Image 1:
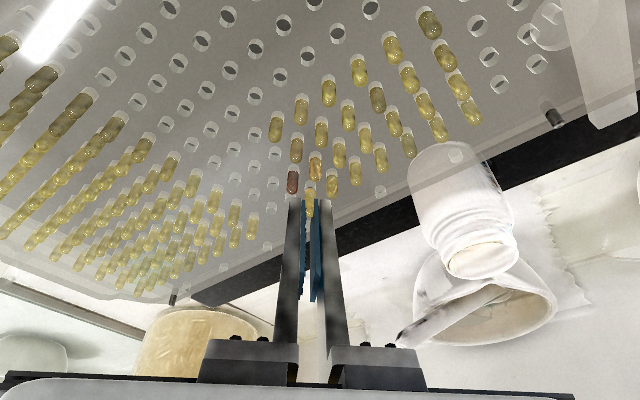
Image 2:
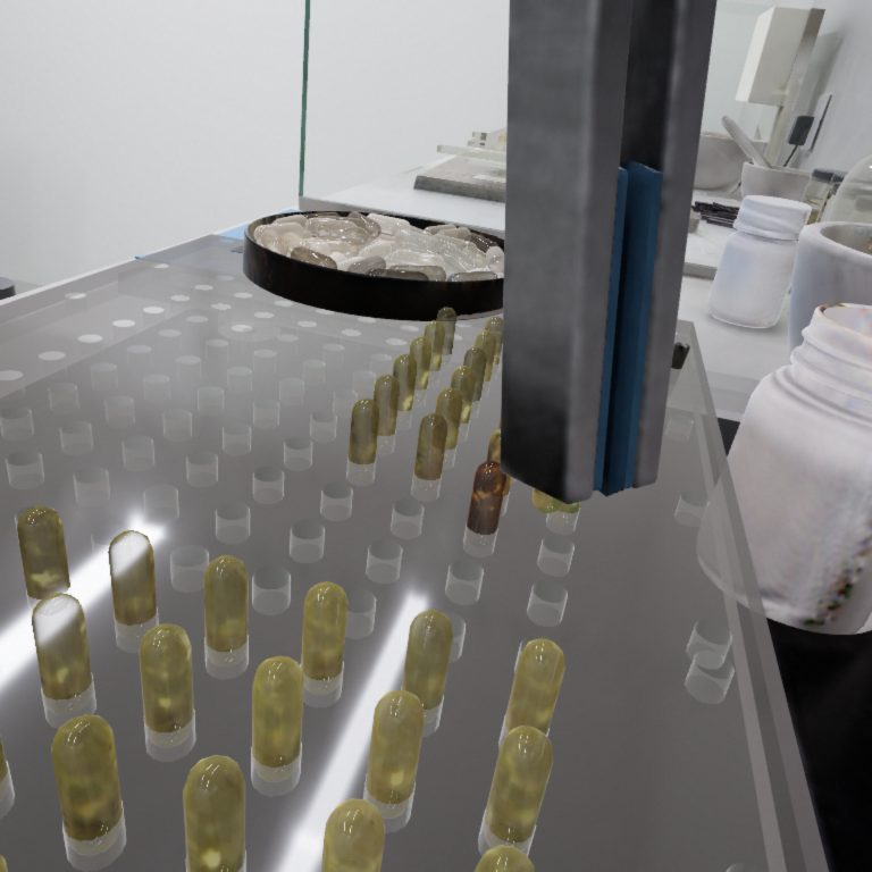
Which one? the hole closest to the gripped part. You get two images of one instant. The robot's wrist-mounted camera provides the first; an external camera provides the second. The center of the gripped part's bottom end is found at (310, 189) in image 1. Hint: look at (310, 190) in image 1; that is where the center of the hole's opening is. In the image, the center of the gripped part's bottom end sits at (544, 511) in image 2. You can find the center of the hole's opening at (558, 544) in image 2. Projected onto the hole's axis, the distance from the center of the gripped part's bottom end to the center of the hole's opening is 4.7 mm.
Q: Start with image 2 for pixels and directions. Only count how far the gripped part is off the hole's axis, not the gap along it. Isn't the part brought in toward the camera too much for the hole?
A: No
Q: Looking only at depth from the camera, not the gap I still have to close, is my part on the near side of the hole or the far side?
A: It's on the far side.
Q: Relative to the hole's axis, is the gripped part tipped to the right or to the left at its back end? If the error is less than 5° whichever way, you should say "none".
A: none
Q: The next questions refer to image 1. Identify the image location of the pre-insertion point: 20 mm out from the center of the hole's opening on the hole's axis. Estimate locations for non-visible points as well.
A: (309, 216)
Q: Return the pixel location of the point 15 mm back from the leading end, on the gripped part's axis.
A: (309, 209)
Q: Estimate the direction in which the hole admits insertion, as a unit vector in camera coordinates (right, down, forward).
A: [0.00, -0.72, 0.69]
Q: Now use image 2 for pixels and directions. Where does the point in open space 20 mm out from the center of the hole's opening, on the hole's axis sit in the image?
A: (579, 454)
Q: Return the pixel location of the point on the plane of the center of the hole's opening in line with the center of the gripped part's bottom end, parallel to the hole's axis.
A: (540, 530)
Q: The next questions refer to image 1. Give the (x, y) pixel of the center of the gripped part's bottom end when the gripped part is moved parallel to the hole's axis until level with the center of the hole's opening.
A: (310, 184)
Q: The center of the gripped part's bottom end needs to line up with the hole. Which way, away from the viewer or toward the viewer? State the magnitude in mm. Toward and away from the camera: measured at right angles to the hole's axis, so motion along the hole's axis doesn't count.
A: Away, 5.1 mm
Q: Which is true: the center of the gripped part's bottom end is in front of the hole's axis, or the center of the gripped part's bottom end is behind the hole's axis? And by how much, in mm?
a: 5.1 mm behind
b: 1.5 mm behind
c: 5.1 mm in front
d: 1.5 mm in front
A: c
